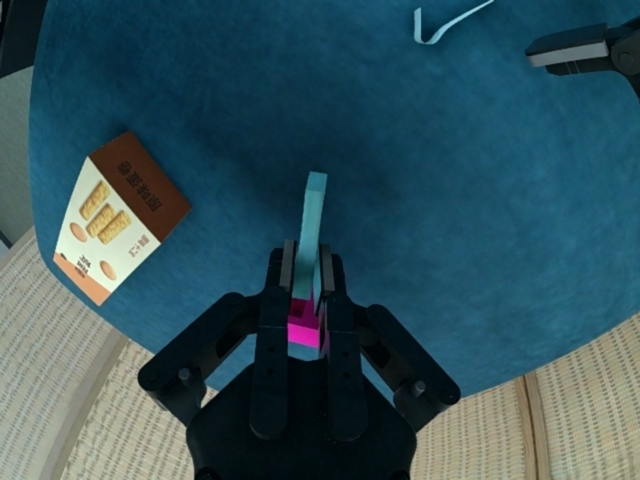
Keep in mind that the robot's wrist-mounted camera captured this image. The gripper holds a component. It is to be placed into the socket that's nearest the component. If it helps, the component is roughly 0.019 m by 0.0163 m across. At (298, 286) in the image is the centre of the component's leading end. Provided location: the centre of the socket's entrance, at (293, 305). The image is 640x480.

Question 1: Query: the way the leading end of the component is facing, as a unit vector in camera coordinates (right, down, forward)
[-0.14, 0.76, 0.63]
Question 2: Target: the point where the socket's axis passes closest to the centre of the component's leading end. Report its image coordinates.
(296, 275)
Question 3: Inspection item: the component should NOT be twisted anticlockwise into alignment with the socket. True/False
True
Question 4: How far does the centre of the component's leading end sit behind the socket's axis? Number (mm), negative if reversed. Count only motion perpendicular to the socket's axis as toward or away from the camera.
-9.3
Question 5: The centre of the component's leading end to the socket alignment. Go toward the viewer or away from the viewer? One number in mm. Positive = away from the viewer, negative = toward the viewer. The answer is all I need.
9.3
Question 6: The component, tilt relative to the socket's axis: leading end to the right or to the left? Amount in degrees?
0 deg
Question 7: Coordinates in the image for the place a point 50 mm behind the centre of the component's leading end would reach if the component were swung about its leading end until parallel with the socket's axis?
(306, 224)
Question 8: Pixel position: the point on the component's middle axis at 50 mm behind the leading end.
(307, 224)
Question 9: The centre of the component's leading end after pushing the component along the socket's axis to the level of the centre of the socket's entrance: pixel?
(295, 315)
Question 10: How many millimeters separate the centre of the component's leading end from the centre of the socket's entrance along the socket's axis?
32.4 mm
